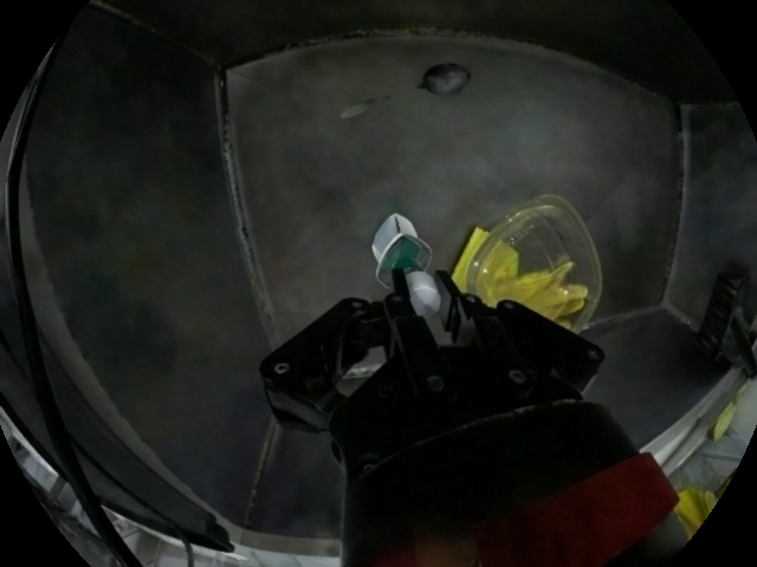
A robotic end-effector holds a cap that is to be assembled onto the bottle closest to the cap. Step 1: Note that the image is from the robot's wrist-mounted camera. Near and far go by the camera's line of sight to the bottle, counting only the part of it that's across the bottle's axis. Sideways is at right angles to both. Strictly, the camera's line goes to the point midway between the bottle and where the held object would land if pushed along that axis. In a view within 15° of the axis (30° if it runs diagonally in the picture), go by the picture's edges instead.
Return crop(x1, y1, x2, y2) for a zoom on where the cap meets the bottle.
crop(350, 220, 470, 340)
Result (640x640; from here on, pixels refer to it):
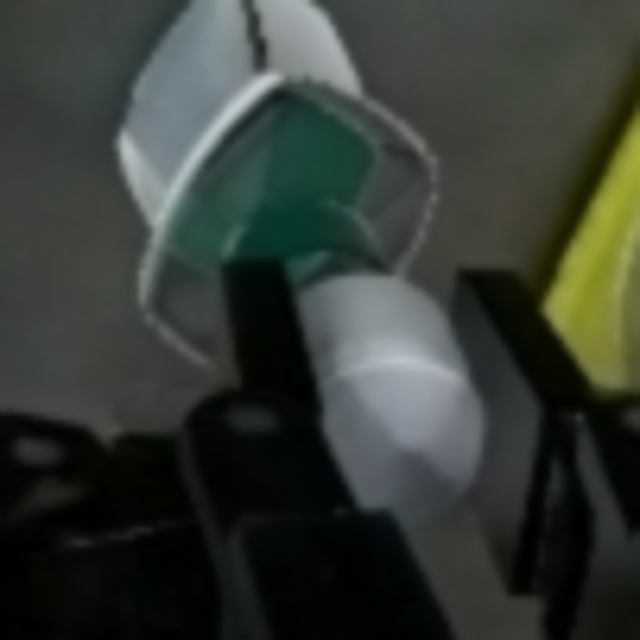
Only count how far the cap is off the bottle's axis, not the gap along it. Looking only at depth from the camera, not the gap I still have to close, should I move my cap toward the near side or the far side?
Toward the near side.
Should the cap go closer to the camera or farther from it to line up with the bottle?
Closer
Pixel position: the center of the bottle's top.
[323, 323]
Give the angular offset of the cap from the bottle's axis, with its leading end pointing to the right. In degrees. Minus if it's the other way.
3
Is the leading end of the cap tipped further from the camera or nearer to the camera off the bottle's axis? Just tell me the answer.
nearer
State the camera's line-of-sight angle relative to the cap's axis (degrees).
33
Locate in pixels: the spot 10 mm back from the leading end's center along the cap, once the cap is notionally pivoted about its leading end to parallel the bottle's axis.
[372, 397]
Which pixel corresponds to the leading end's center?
[356, 360]
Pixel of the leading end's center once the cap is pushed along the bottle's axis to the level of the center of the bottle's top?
[346, 336]
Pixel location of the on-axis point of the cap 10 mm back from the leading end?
[371, 407]
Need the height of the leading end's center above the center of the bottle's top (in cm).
0.70
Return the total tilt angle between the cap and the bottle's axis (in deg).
7
